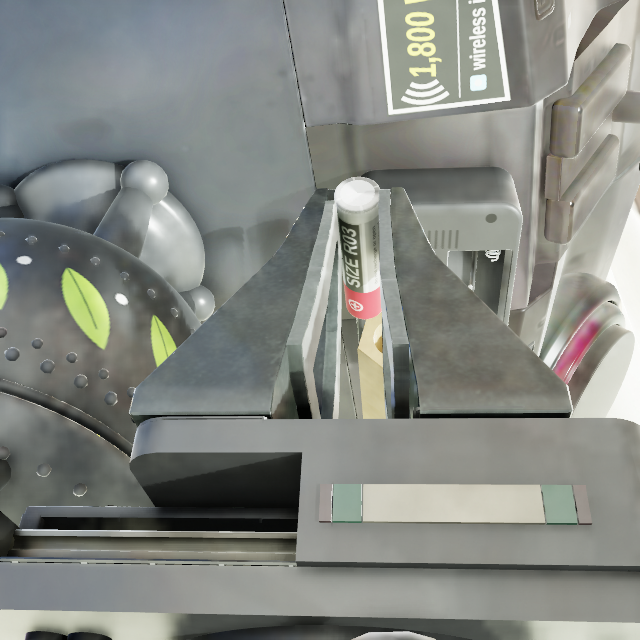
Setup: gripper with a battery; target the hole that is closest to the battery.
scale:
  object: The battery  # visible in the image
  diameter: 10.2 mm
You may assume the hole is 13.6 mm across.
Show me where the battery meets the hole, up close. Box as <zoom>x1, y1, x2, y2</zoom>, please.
<zoom>250, 210, 440, 400</zoom>
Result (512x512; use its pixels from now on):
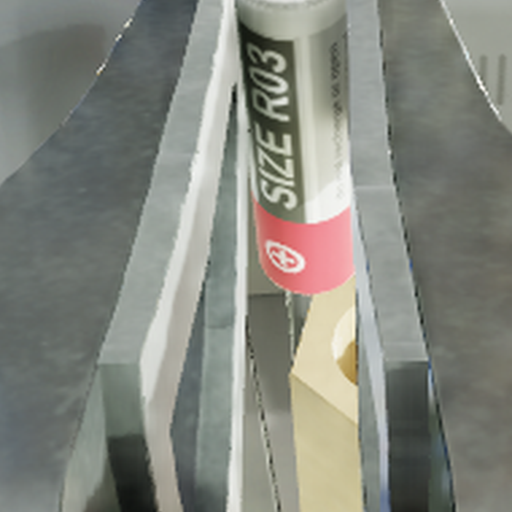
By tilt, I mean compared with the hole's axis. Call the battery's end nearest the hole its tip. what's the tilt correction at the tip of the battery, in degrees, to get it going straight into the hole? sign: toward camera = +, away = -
+2°
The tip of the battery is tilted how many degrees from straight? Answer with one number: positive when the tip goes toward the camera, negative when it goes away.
-2°
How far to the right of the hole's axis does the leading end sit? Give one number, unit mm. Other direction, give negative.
-8.5
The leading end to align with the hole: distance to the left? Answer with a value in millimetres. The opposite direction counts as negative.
-8.5
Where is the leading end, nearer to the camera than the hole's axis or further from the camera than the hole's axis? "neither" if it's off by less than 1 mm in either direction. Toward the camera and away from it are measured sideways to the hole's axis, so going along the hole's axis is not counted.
neither
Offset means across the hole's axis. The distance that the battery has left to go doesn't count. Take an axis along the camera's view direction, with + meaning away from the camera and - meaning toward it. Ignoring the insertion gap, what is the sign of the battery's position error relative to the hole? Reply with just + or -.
-
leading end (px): (311, 260)
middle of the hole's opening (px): (397, 344)
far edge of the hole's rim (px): (395, 291)
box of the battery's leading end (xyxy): [261, 219, 361, 302]
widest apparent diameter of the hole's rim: 130 px
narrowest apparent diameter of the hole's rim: 107 px
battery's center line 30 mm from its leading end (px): (297, 68)
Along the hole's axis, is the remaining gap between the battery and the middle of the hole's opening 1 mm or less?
no
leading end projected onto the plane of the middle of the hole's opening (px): (316, 351)
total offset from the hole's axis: 8.6 mm
